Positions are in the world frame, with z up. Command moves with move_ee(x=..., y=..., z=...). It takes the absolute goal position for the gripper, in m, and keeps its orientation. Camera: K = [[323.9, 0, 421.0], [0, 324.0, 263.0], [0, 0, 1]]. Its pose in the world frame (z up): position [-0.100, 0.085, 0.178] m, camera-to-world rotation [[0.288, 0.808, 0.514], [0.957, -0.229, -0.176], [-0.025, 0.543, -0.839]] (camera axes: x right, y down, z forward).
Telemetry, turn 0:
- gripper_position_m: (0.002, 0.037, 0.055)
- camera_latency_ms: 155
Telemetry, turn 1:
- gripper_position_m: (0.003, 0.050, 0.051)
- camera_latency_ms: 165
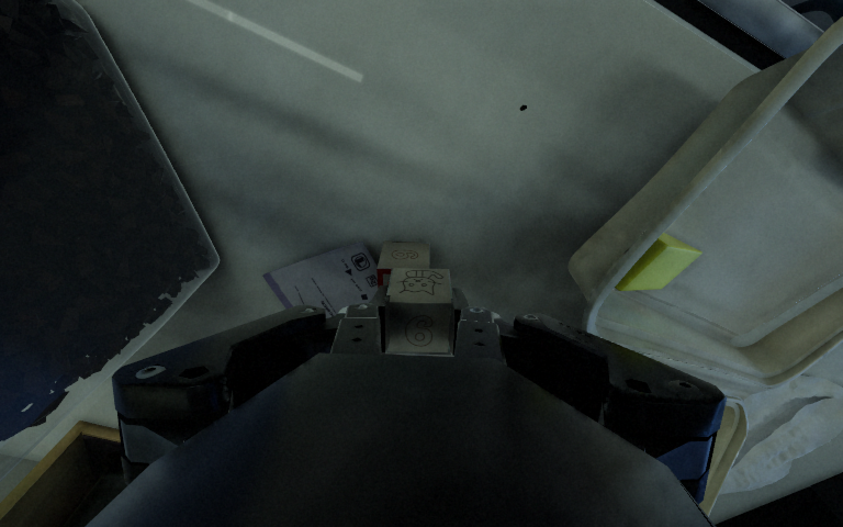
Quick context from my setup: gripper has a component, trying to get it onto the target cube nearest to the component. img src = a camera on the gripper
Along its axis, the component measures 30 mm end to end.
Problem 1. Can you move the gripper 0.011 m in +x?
move_ee(x=0.014, y=0.050, z=0.051)
